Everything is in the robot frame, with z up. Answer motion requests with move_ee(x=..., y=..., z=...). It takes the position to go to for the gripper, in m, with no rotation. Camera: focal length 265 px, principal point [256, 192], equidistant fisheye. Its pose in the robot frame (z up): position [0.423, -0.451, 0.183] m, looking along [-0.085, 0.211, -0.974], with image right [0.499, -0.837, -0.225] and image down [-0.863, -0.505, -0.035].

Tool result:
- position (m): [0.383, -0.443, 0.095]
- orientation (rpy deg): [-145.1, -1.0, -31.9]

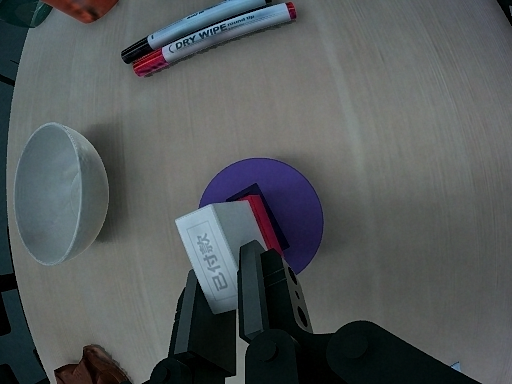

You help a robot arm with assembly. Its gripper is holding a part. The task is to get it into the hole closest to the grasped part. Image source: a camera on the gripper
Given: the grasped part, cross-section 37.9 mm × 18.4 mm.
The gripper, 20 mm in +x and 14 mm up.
move_ee(x=0.403, y=-0.443, z=0.109)

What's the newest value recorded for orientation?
[-145.1, -1.0, -31.9]

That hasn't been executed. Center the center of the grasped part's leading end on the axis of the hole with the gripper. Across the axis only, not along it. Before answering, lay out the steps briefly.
Now at [0.383, -0.443, 0.095]
Move by [0.004, 0.003, 0.000]
x: 0.383 + 0.004 = 0.387
y: -0.443 + 0.003 = -0.440
z: 0.095 + 0.000 = 0.095
Answer: move_ee(x=0.387, y=-0.440, z=0.095)
